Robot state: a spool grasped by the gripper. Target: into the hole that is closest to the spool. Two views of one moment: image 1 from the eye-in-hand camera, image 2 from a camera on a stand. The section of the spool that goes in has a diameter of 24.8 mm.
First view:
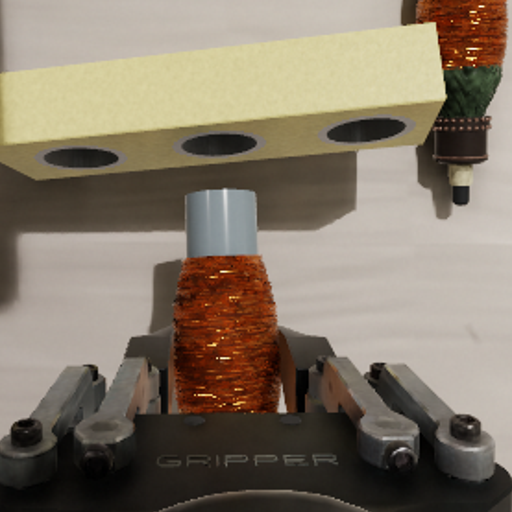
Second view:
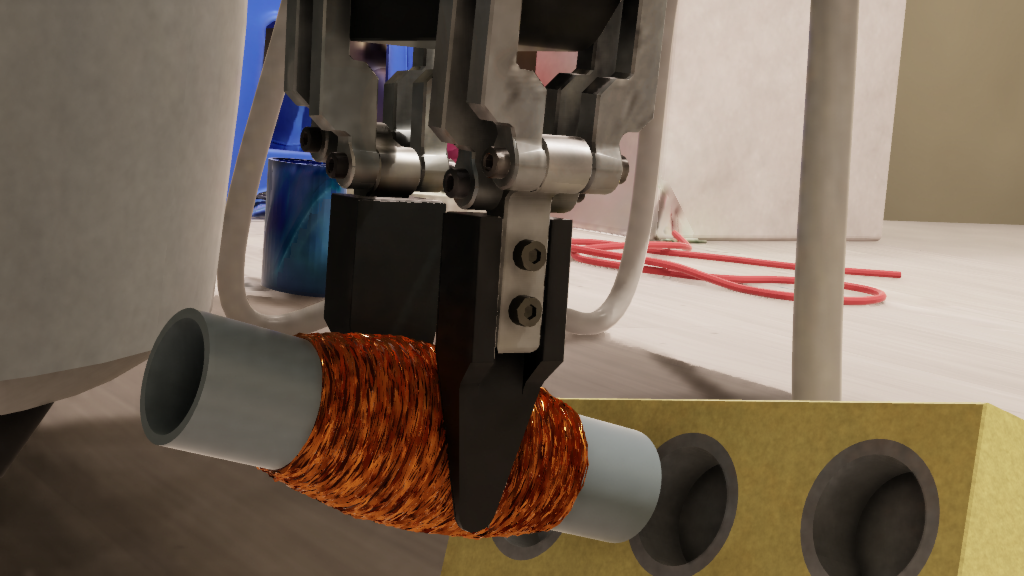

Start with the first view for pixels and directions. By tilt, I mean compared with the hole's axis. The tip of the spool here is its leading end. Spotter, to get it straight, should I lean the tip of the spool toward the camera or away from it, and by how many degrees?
Away from the camera, 4°

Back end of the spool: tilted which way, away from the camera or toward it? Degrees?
Away from the camera, 4°
